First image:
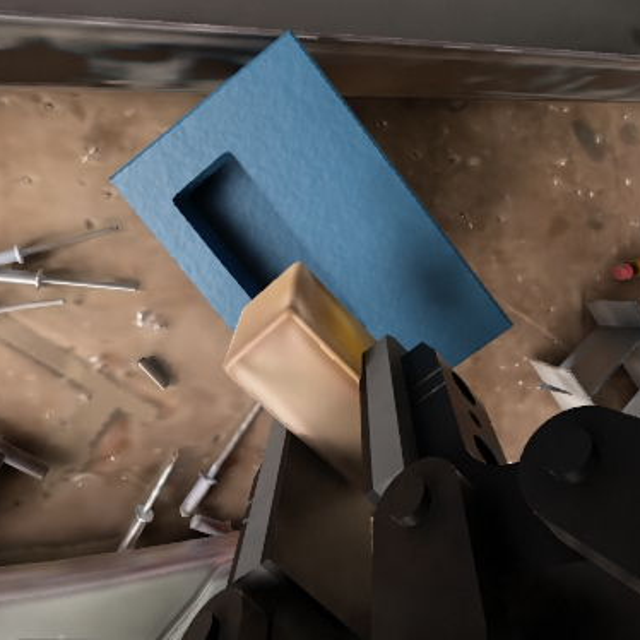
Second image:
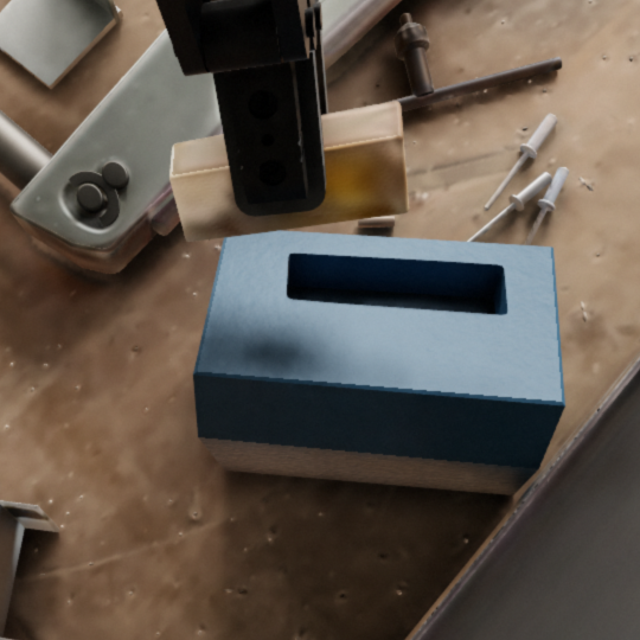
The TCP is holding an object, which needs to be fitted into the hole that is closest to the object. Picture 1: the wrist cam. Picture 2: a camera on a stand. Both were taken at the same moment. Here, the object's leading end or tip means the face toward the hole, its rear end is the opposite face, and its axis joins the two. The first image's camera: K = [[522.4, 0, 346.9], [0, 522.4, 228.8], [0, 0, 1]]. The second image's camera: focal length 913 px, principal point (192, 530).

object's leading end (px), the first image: (361, 375)
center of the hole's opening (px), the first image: (272, 266)
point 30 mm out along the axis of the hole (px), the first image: (247, 295)
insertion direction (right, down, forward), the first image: [0.04, -0.13, 0.99]
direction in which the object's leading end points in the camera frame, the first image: [-0.02, -0.34, 0.94]
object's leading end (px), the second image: (293, 212)
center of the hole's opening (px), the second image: (394, 282)
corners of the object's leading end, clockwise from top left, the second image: (190, 209), (408, 178), (408, 214), (181, 245)
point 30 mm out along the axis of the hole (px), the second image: (408, 192)
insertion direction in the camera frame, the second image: [0.06, 0.56, 0.83]
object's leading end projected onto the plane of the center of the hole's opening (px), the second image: (290, 294)
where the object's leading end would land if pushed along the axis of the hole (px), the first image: (362, 333)
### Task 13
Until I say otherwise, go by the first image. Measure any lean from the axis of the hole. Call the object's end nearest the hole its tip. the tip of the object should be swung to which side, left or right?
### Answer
right
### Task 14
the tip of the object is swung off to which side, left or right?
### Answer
left
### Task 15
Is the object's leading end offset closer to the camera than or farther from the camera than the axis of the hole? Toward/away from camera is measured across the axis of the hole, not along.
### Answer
farther
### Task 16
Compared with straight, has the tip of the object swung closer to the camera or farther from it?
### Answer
closer
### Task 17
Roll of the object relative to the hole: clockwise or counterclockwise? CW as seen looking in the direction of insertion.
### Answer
counterclockwise
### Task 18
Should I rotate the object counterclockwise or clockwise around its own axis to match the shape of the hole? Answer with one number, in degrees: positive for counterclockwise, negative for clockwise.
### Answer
-2
